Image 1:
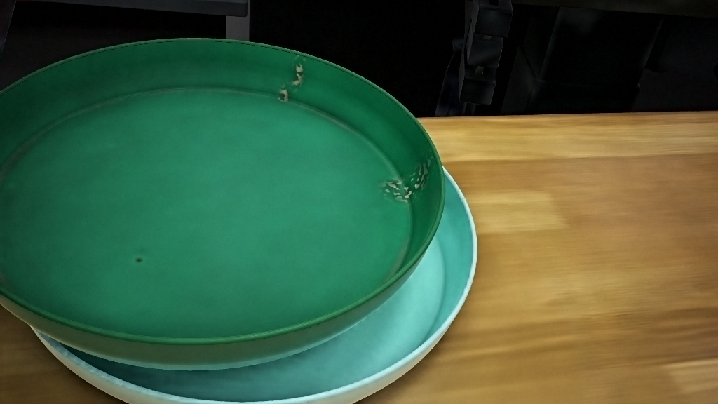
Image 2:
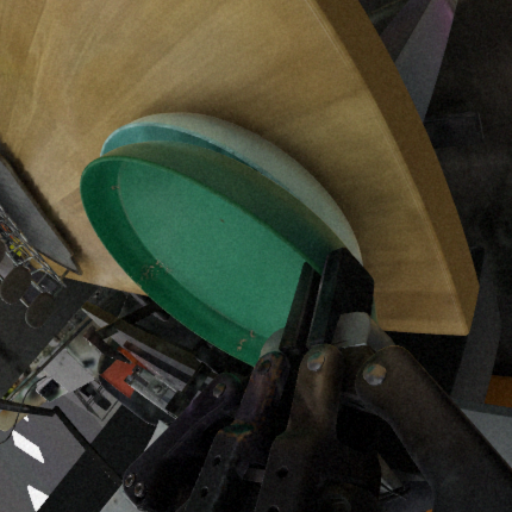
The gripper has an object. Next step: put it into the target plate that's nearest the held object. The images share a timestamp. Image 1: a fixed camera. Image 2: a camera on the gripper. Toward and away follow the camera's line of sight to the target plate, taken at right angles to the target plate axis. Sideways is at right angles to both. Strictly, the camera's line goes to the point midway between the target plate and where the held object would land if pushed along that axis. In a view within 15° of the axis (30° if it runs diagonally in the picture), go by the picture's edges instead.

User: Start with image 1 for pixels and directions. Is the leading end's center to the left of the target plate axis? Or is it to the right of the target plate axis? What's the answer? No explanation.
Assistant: left
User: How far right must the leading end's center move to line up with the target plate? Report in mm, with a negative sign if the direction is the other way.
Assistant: 17
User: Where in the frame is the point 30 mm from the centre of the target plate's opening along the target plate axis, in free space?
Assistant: [251, 151]
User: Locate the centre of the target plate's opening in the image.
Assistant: [249, 211]
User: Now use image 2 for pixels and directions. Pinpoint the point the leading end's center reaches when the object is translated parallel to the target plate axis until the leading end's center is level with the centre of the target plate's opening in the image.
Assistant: [233, 261]
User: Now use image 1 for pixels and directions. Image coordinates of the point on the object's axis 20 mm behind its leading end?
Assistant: [205, 162]
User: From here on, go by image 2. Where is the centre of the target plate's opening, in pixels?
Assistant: [212, 257]
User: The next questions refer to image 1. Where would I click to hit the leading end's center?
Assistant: [206, 202]
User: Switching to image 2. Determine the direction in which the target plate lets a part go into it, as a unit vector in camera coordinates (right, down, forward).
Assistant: [0.53, -0.66, 0.54]
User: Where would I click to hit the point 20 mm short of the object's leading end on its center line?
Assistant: [211, 291]
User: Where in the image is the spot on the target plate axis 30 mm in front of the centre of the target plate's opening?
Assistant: [182, 295]
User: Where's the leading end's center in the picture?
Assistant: [231, 264]
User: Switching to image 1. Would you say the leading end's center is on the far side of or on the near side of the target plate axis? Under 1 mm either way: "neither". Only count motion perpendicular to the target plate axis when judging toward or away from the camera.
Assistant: far side
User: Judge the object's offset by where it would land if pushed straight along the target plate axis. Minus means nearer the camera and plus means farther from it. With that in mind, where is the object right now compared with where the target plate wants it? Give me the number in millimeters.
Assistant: +3 mm
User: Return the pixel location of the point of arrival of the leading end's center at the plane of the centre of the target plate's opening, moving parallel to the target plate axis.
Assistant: [206, 206]
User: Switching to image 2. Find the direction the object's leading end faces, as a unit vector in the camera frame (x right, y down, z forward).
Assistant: [0.52, -0.67, 0.53]
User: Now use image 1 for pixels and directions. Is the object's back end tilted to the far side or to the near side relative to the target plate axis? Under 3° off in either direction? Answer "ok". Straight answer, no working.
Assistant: ok
